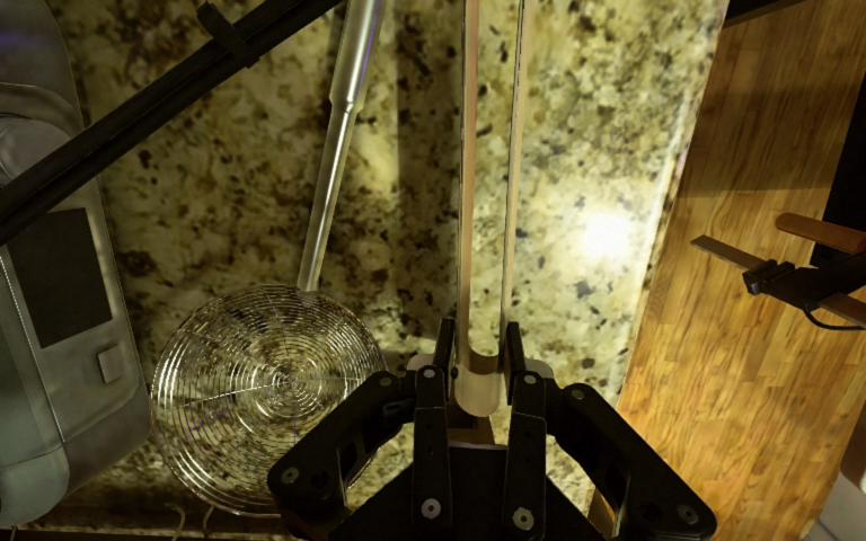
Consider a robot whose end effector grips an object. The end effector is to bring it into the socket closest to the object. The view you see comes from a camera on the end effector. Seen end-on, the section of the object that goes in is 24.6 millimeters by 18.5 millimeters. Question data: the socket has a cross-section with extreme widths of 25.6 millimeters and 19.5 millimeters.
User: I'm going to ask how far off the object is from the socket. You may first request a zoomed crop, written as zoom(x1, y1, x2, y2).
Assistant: zoom(380, 270, 620, 510)
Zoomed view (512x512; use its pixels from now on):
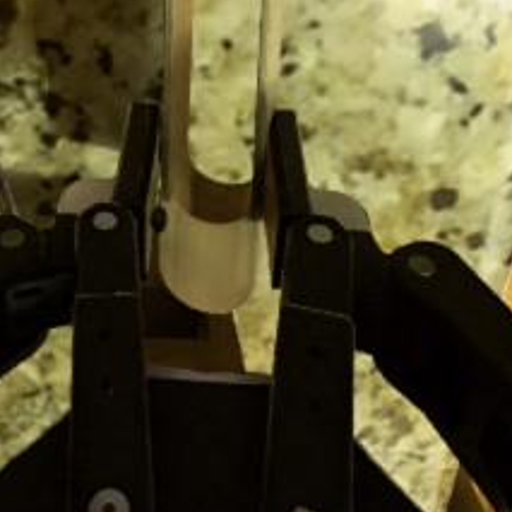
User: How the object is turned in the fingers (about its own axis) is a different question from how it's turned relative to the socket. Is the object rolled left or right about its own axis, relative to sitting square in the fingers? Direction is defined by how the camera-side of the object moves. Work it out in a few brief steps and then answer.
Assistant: Across its leading end, its midline runs from (190, 284) to (235, 294)
Square in the fingers, that would run from (189, 287) to (235, 291)
So it's rolled about 12° left
Answer: Left
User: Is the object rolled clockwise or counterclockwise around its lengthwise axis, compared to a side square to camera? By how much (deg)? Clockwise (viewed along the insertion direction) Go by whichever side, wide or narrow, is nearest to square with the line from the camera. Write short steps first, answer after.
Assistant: Across its leading end, its midline runs from (190, 284) to (235, 294)
Square to the camera, that would run from (189, 287) to (235, 291)
So it's rolled about 11° clockwise
Answer: Clockwise, 11 degrees
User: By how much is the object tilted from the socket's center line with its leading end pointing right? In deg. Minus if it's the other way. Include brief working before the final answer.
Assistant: Leading end at (212, 289)
50 mm back along its center line: (220, 116)
If it were straight, that would be at (233, 118)
The difference has a component of 13.5 px left
At about 4.24 px/mm, that's 13.5 / 4.24 = 3.2 mm
Its back end leans asin(3.2 / 50) = 4° that way, so its leading end points right
Answer: 4
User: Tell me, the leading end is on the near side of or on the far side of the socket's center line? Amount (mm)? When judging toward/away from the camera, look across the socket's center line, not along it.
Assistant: Near side, 3.9 mm
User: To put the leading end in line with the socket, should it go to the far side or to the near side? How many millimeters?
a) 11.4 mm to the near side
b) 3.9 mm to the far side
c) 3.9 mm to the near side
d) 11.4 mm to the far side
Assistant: b
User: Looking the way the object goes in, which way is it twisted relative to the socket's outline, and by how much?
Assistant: Clockwise, 20°
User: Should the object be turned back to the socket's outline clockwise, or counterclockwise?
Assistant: counterclockwise
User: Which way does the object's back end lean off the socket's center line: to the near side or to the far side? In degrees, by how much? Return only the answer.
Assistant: 0 degrees
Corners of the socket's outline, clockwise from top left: (112, 286), (202, 289), (211, 340), (114, 337)
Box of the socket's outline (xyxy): [112, 286, 211, 340]
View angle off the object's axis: 51 degrees
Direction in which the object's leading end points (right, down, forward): [0.00, 0.94, 0.34]
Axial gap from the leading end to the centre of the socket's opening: 13.3 mm
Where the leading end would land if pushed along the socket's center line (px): (207, 330)
